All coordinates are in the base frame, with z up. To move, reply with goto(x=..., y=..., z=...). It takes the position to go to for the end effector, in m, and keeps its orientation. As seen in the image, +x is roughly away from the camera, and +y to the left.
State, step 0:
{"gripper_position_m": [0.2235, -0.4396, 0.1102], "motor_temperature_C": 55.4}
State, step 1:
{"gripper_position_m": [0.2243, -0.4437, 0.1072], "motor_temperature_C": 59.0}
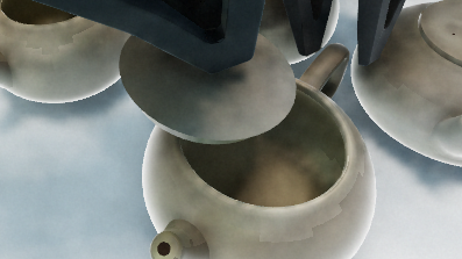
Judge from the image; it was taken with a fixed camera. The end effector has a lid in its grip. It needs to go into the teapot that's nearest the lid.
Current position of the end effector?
[0.2243, -0.4437, 0.1072]
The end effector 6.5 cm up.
goto(x=0.2243, y=-0.4437, z=0.1722)
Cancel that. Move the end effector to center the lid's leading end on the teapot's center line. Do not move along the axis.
goto(x=0.2092, y=-0.4615, z=0.1072)
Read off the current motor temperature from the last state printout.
59.0 C
